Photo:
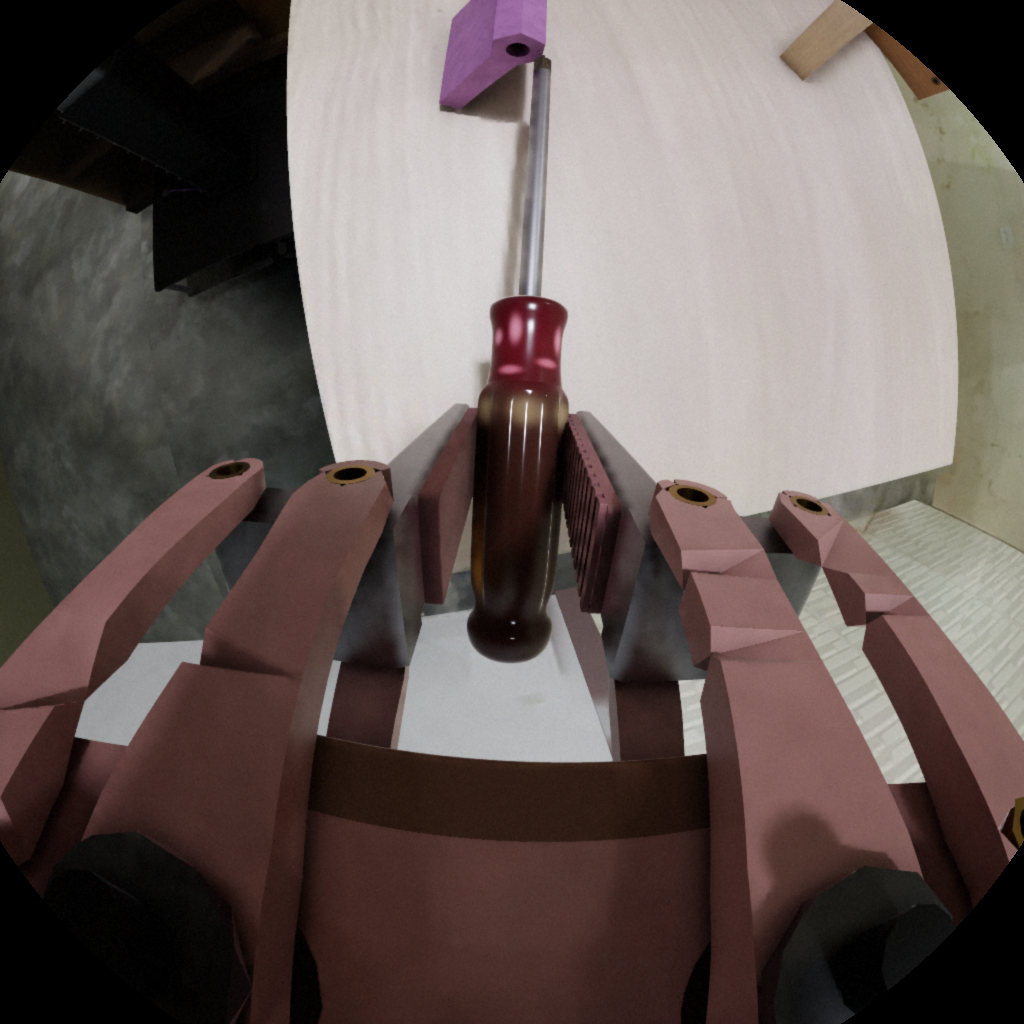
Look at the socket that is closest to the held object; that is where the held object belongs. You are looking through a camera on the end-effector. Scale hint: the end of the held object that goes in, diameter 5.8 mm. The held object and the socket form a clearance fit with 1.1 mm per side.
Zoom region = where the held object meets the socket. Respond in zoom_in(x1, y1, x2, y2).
zoom_in(480, 20, 610, 150)
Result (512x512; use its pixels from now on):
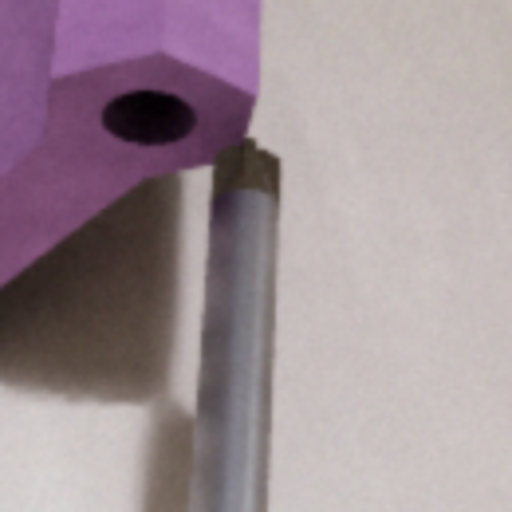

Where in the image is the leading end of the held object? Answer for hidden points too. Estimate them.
[247, 151]

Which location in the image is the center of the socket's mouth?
[148, 118]

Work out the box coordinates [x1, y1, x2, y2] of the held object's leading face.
[208, 125, 286, 176]

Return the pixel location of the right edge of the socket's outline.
[197, 120]

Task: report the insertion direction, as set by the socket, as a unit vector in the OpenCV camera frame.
[0.05, -0.94, -0.33]

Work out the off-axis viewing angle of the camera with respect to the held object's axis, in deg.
37

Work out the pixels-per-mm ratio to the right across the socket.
11.8

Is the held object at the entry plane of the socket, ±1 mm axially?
Yes

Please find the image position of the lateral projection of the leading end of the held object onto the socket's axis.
[148, 125]

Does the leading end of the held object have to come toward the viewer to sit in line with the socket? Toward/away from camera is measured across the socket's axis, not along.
Yes

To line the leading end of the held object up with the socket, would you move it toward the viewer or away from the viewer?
Toward

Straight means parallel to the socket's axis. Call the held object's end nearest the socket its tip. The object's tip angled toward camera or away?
away

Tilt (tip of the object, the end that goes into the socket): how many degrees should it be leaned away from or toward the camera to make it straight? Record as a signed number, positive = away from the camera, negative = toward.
-10°

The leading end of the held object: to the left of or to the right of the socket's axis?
Right

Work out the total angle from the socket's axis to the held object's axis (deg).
10
